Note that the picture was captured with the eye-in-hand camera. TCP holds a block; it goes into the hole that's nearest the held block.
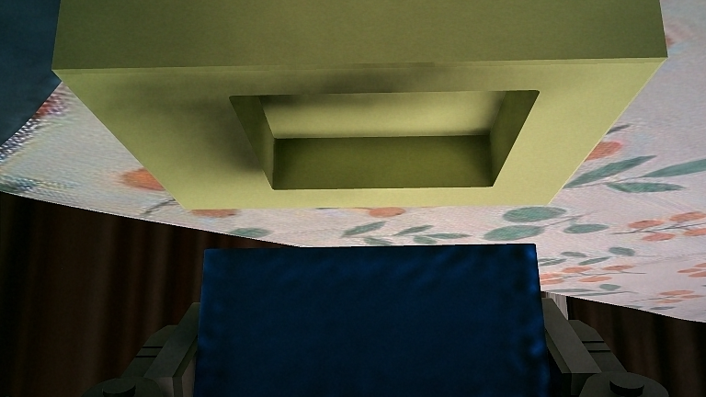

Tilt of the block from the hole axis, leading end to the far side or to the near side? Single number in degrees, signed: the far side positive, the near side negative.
5
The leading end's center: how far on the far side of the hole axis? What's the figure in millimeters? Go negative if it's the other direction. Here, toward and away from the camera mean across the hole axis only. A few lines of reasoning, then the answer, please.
Leading end at (371, 289), hole at (382, 149)
Gap along the axis ≈ 35.8 mm
Pushed straight in, it lands at (369, 144)
Its miss has a component of 4.4 px to the near side
Scale that way ≈ 1.46 px/mm
Offset = 4.4 / 1.46 = 3.0 mm
=> -3.0
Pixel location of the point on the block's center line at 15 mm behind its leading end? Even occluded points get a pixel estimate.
(372, 355)
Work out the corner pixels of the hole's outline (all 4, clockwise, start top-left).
(227, 95), (541, 89), (492, 187), (272, 190)
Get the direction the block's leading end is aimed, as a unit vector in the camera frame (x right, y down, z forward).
[-0.01, -0.92, 0.38]
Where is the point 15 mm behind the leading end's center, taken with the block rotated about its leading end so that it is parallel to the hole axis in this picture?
(371, 356)
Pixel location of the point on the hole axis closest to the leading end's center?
(384, 291)
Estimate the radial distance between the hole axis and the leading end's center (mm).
4.4
